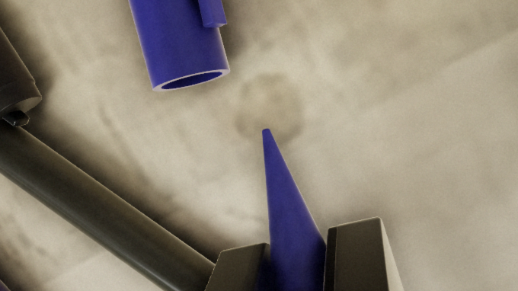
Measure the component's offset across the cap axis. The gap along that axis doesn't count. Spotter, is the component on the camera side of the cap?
Yes

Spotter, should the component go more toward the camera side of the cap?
No

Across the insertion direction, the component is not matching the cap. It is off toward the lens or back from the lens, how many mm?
Toward the lens, 8.1 mm.

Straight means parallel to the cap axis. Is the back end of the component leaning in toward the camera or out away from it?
toward

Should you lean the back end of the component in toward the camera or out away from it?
away

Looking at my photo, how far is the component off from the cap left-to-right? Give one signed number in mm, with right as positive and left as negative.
+8.2 mm
